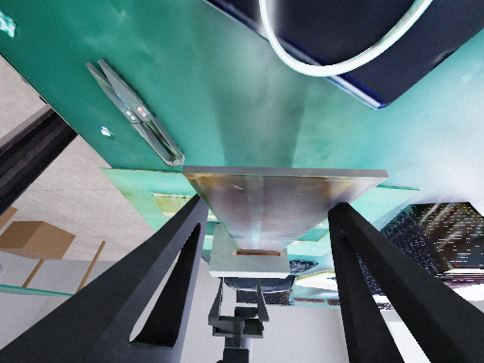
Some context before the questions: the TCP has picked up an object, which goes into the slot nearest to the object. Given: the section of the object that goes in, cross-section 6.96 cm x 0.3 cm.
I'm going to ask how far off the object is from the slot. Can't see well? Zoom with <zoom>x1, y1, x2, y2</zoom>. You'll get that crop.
<zoom>170, 110, 340, 280</zoom>
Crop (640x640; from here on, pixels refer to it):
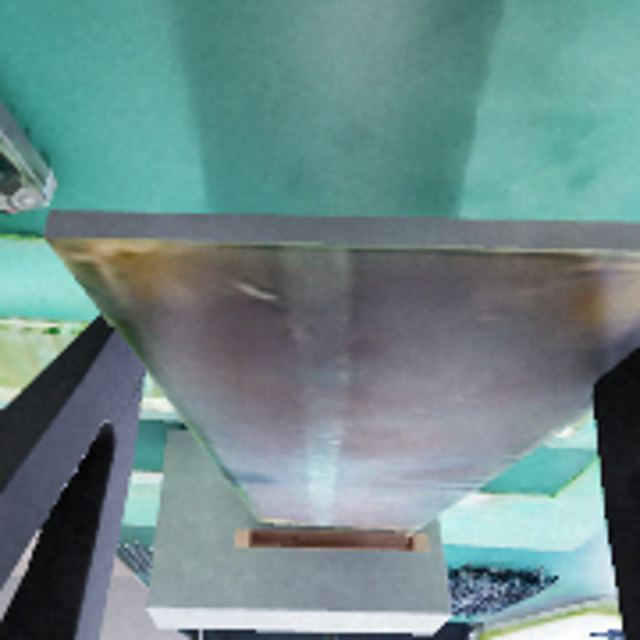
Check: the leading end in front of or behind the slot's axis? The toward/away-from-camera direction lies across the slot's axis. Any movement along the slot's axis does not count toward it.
behind
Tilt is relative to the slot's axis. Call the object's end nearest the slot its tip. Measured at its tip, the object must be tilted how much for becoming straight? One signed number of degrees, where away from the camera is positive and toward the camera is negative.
-12.3°
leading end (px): [336, 523]
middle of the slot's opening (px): [331, 540]
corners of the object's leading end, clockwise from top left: [259, 515], [414, 524], [414, 531], [259, 522]
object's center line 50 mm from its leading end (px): [339, 510]
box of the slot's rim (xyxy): [249, 530, 414, 550]
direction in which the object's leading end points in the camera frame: [0.06, 0.44, 0.90]
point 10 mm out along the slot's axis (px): [333, 533]
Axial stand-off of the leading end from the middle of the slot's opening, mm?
Unclear at this size: about 0 to 32 mm. A closer look would help.
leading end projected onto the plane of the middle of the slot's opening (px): [335, 525]
